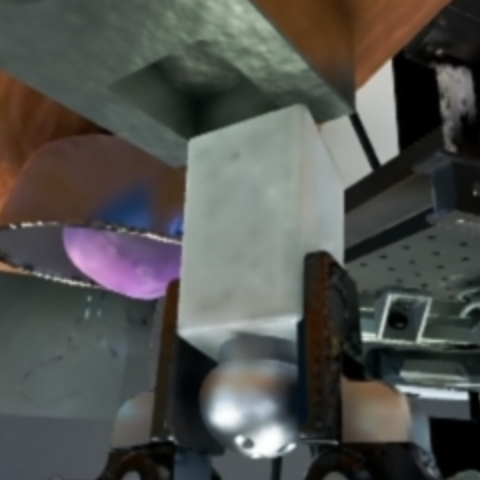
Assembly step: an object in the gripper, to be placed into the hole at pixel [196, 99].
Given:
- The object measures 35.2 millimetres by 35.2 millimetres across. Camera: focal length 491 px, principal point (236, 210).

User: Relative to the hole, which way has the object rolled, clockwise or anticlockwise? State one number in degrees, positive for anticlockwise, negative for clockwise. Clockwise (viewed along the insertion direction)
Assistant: -10

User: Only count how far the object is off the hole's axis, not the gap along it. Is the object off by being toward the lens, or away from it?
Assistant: Away from the lens, 11 mm.

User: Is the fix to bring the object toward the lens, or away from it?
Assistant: Toward the lens, 11 mm.

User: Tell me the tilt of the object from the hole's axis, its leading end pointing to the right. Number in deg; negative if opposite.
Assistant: 0

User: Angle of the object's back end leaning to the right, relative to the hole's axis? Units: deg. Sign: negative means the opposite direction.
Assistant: 0

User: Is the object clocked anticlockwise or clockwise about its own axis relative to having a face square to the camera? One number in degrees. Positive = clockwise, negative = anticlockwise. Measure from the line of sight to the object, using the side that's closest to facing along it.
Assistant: -25

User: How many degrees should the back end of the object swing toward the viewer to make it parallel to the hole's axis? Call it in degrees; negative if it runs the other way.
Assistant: -15
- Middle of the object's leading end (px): (269, 160)
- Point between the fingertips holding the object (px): (261, 279)
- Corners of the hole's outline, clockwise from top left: (103, 87), (202, 37), (286, 111), (192, 143)
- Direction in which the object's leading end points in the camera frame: [0.07, -0.81, 0.59]
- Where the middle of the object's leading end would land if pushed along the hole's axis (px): (270, 127)
